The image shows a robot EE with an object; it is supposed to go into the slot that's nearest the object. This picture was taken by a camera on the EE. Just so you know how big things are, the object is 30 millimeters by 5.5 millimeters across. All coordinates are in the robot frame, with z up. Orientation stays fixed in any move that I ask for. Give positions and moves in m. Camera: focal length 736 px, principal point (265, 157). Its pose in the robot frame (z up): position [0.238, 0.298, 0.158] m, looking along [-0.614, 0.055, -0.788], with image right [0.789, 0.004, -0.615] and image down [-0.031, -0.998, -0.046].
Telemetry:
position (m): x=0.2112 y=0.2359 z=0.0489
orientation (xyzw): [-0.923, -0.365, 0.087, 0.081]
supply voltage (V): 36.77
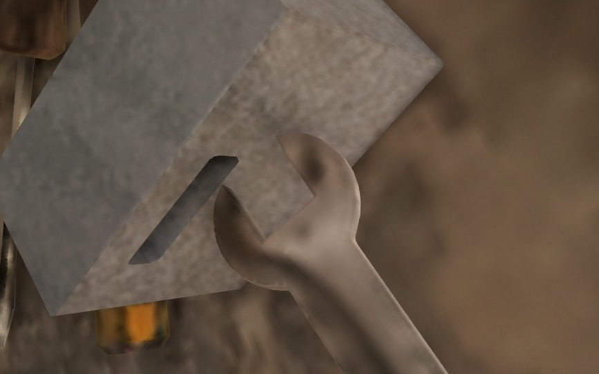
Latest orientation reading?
[-0.923, -0.365, 0.087, 0.081]
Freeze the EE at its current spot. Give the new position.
x=0.2112 y=0.2359 z=0.0489
